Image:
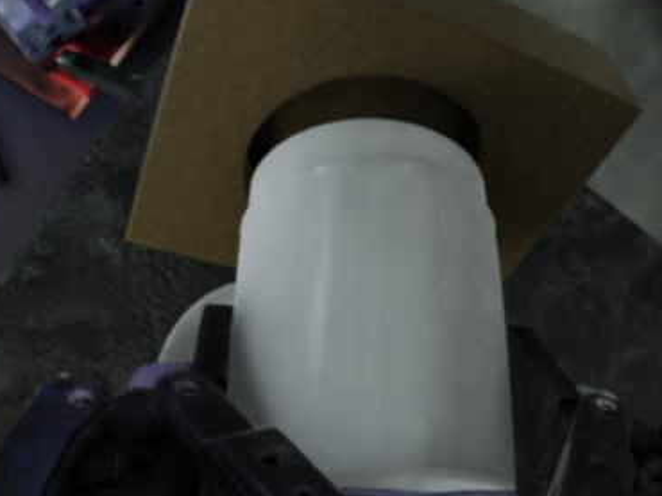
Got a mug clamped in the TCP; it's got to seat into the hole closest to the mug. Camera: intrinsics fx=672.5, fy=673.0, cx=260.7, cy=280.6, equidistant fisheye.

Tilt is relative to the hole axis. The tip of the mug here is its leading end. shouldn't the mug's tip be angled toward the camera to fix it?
no
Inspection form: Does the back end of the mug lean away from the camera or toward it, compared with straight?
The back end leans 12° away from the camera.
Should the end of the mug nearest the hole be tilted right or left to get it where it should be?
left
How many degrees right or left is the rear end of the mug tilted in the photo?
4° left.
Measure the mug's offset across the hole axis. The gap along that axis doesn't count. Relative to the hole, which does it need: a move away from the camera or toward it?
away
